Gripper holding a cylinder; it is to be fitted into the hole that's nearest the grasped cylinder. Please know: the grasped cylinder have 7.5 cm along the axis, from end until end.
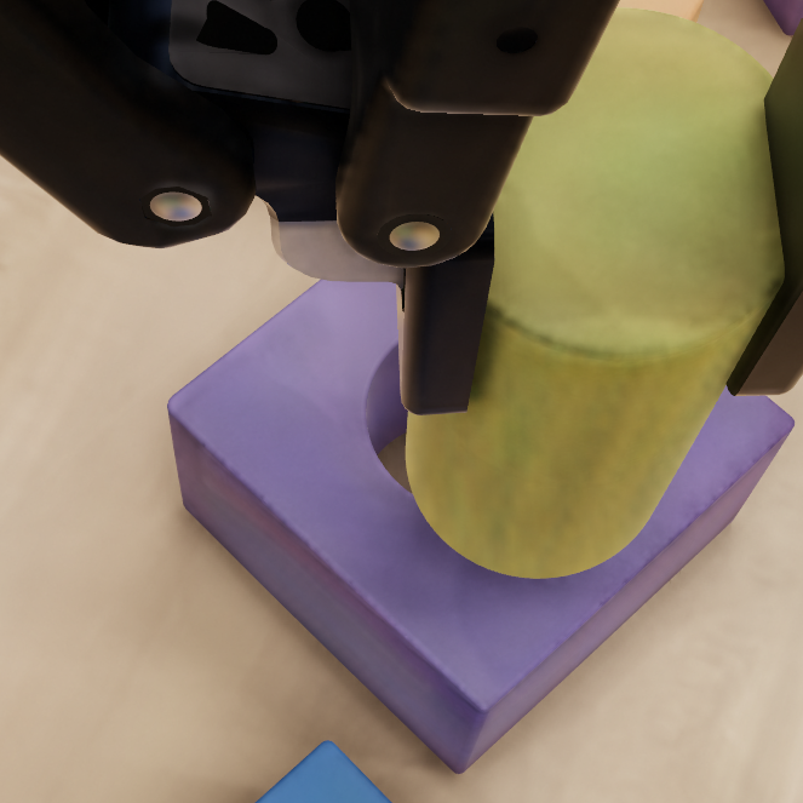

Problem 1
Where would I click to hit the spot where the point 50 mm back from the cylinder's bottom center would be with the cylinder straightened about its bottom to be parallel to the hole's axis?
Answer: (599, 245)
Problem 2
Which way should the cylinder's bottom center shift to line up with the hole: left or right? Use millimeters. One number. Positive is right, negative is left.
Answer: -10
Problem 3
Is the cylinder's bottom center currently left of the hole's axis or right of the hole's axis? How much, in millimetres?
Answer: Right, 10 mm
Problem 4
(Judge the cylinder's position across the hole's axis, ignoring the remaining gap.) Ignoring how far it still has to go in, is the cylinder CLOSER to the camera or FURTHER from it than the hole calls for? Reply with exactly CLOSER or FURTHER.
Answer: CLOSER
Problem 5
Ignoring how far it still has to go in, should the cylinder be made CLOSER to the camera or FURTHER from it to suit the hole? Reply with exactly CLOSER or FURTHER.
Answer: FURTHER
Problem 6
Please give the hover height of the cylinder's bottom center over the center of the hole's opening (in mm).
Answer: 23 mm
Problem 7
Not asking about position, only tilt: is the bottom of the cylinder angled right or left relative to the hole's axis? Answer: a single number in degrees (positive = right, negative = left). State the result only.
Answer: 0
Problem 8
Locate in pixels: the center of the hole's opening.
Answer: (482, 411)
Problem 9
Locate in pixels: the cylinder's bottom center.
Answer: (535, 455)
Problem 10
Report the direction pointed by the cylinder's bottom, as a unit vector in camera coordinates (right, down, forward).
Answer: [-0.01, 0.23, 0.97]
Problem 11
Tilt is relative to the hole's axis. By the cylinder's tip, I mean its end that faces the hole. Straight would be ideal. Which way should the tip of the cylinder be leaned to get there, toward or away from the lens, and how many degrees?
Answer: Toward the lens, 8°
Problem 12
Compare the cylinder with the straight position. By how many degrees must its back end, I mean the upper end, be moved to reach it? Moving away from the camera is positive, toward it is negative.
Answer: +8°
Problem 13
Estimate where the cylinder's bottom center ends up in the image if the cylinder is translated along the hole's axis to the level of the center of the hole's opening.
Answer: (514, 524)
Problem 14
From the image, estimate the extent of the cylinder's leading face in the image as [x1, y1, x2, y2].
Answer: [406, 335, 665, 579]
